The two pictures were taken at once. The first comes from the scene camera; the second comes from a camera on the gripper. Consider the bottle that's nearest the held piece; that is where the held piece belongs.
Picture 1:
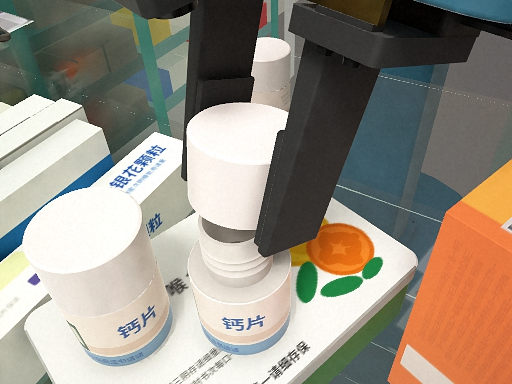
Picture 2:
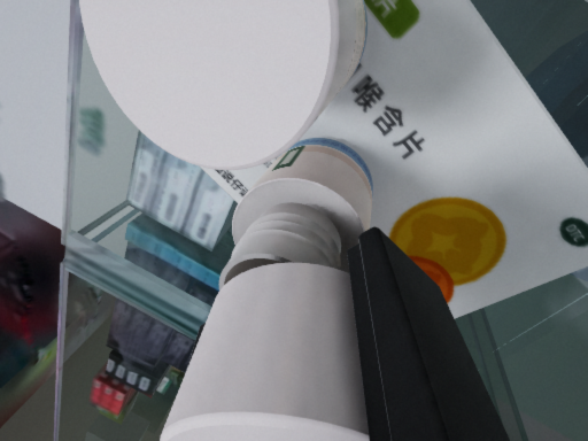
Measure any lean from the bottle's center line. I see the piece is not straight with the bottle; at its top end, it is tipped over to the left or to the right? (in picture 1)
It is tipped to the right.
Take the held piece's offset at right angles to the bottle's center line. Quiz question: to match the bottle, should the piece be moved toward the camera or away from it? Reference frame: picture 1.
Toward it
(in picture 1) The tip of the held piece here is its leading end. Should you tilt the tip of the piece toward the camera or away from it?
away
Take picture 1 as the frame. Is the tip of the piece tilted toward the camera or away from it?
toward
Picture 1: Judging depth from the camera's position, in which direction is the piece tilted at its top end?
Away from the camera's position
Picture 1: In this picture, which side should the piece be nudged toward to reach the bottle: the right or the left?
It should be nudged toward the left.
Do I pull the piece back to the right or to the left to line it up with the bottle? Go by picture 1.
left
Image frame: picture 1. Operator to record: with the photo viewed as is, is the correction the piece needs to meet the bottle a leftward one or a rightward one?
Leftward
